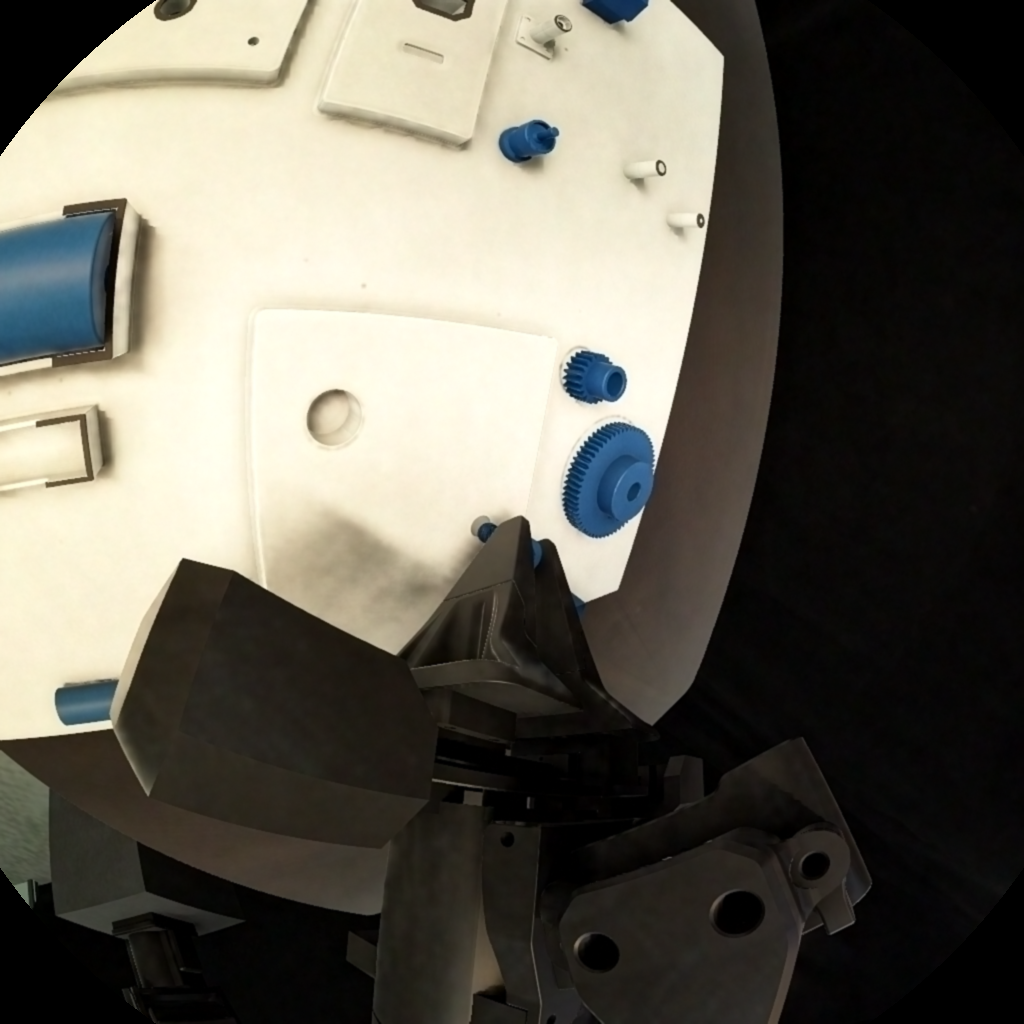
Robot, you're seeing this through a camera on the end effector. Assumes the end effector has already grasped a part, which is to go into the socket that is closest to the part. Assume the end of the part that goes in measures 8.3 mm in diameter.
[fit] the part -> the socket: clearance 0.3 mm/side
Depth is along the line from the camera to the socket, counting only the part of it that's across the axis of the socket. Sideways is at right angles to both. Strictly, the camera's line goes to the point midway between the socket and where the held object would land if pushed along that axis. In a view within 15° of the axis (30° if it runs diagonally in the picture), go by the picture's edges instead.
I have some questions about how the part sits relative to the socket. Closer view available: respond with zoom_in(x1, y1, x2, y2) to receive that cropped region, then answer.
zoom_in(430, 480, 530, 580)
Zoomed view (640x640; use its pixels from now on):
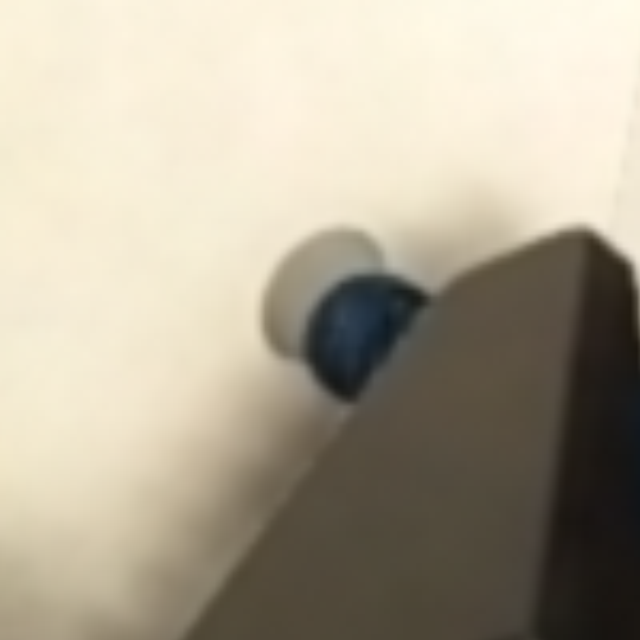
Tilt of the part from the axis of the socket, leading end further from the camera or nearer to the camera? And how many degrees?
10° further
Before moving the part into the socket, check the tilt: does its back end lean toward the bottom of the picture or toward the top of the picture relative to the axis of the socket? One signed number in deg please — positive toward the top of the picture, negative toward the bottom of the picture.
4
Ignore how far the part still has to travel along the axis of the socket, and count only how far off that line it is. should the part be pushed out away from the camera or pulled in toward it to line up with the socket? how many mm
pulled in toward the camera, 3.3 mm
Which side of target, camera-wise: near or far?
Far.
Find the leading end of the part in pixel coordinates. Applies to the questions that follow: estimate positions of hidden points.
(363, 333)
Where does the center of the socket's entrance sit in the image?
(325, 296)
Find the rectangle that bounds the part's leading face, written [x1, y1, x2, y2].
[303, 268, 421, 397]
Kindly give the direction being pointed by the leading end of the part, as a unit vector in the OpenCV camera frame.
[-0.54, -0.27, 0.80]
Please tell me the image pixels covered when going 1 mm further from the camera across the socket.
11.8
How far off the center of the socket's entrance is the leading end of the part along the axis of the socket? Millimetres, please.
1.1 mm
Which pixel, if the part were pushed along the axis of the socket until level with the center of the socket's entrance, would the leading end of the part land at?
(352, 325)
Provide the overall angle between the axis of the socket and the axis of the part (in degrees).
11
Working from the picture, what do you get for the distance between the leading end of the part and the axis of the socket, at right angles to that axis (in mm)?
3.4
